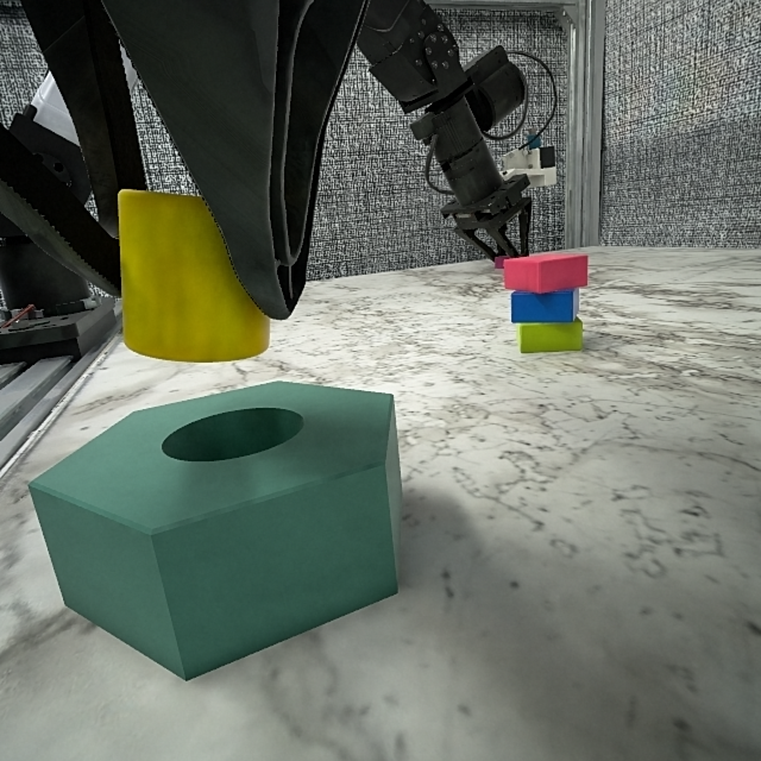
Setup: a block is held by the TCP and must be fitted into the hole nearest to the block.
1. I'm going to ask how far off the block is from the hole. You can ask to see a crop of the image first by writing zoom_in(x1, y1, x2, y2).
zoom_in(50, 90, 410, 450)
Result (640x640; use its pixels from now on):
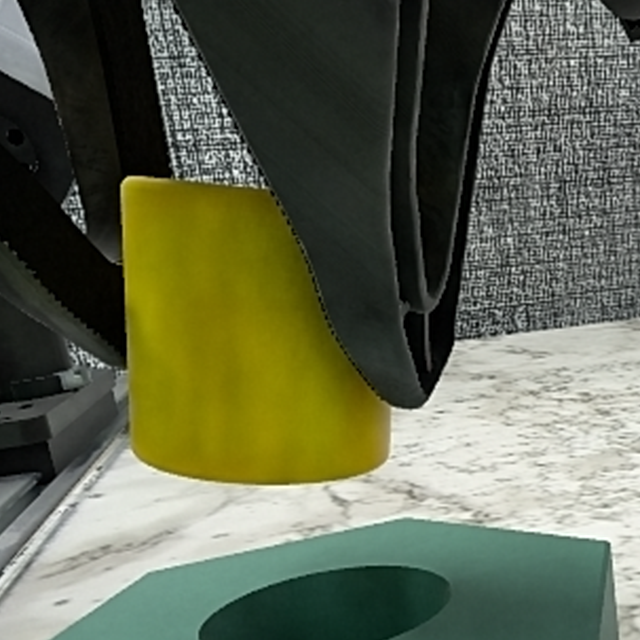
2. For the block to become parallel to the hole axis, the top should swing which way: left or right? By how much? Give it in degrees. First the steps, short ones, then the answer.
Lower end at (265, 455)
30 mm back along its center line: (266, 198)
If it were straight, that would be at (216, 198)
The difference has a component of 49.2 px right
At about 9.19 px/mm, that's 49.2 / 9.19 = 5.4 mm
Its top leans asin(5.4 / 30) = 10° that way, so its lower end points left
=> Left, 10°
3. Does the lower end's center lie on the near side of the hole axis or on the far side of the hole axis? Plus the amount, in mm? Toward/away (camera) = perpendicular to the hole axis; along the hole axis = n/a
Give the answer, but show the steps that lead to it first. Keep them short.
Lower end at (265, 455), hole at (328, 607)
Gap along the axis ≈ 20.1 mm
Pushed straight in, it lands at (295, 607)
Its miss has a component of 7.1 px to the far side
Scale that way ≈ 2.59 px/mm
Offset = 7.1 / 2.59 = 2.7 mm
=> Far side, 2.7 mm
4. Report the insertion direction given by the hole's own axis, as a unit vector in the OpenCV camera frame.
[0.09, 0.95, 0.28]
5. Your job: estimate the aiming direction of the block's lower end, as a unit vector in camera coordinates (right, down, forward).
[-0.10, 0.95, 0.28]
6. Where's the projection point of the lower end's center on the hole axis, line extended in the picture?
(300, 453)
